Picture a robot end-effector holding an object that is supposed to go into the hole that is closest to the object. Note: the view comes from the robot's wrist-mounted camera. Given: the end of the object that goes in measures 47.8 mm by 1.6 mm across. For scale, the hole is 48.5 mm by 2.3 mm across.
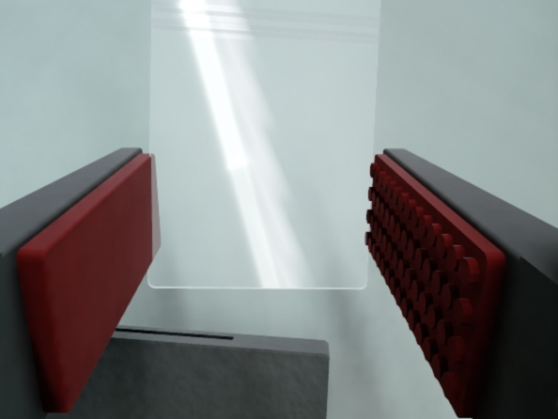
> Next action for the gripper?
Turn the object 14° clockwise, as seen from its back end. Move the object 28.8 mm left and 7.5 mm to the far side. Then guide it straight in.

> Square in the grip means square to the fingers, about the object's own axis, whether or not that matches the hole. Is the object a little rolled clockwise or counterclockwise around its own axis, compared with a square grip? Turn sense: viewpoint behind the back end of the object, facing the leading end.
counterclockwise
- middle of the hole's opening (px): (127,330)
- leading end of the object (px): (260,288)
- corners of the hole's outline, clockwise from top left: (24,324), (30,321), (234,336), (232,339)
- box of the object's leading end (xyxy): [147, 286, 367, 289]
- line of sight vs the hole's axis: 74°
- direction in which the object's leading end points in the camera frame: [-0.03, 1.00, 0.08]

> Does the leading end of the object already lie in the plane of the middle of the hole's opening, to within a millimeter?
no
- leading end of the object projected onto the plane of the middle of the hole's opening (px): (258,340)
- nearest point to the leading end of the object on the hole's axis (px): (128,279)
